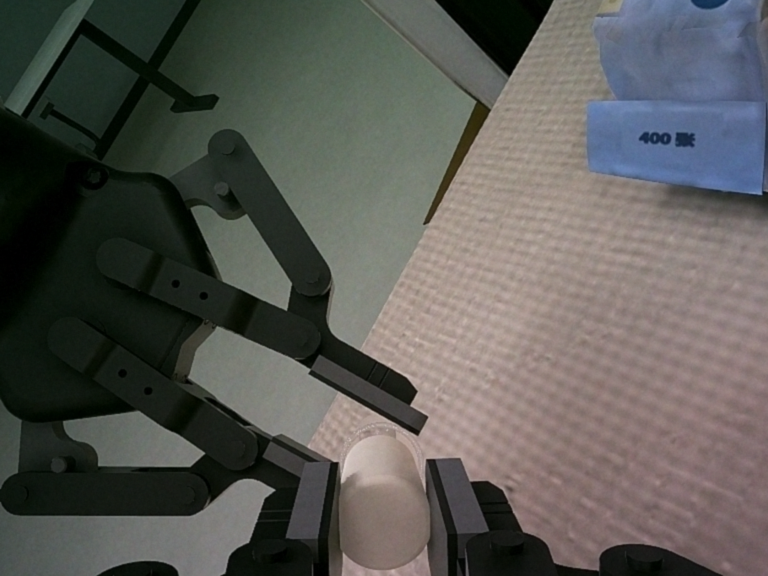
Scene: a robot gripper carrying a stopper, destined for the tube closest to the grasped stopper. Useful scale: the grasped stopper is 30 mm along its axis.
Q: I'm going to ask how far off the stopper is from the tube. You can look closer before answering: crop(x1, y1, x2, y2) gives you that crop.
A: crop(320, 360, 510, 550)
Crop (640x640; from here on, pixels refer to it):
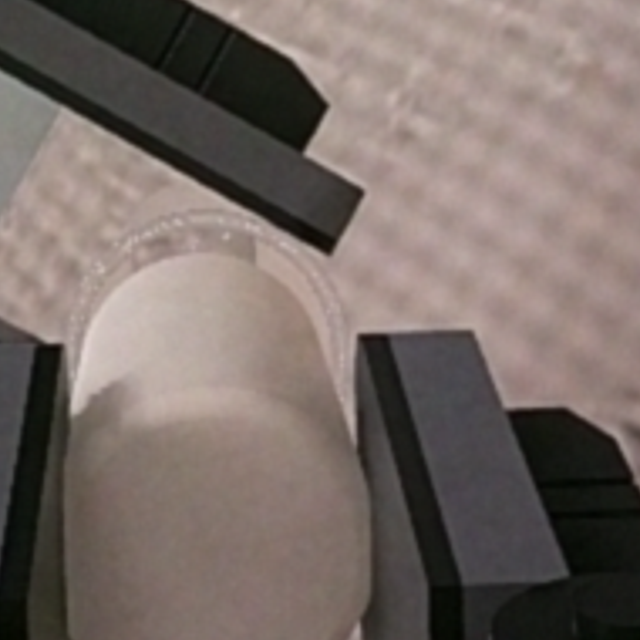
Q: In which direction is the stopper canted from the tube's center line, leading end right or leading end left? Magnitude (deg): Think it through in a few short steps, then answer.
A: Leading end at [201, 364]
30 mm back along its center line: [211, 558]
If it were straight, that would be at [204, 405]
The difference has a component of 7.5 px right
At about 17.63 px/mm, that's 7.5 / 17.63 = 0.4 mm
Its tail end leans asin(0.4 / 30) = 1° that way, so its leading end points left
Final answer: 1° left
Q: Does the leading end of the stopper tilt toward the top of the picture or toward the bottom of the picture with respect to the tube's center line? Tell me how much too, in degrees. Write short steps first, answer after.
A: Leading end at [201, 364]
30 mm back along its center line: [211, 558]
If it were straight, that would be at [204, 405]
The difference has a component of 155.7 px toward the bottom of the picture
At about 18.14 px/mm, that's 155.7 / 18.14 = 8.6 mm
Its tail end leans asin(8.6 / 30) = 17° that way, so its leading end points toward the top of the picture
Final answer: 17° up
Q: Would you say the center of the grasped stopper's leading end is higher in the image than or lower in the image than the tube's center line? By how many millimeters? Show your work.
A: Leading end at [201, 364], tube at [206, 356]
Gap along the axis ≈ 5.8 mm
Pushed straight in, it lands at [201, 357]
Its miss has a component of 0.6 px toward the bottom of the picture
Scale that way ≈ 14.61 px/mm
Offset = 0.6 / 14.61 = 0.0 mm
Final answer: 0.0 mm
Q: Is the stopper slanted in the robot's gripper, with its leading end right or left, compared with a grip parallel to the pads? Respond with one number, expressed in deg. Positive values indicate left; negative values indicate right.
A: 0
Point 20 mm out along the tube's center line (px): [208, 380]
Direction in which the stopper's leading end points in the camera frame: [-0.02, -0.14, 0.99]
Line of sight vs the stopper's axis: 21°
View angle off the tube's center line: 4°
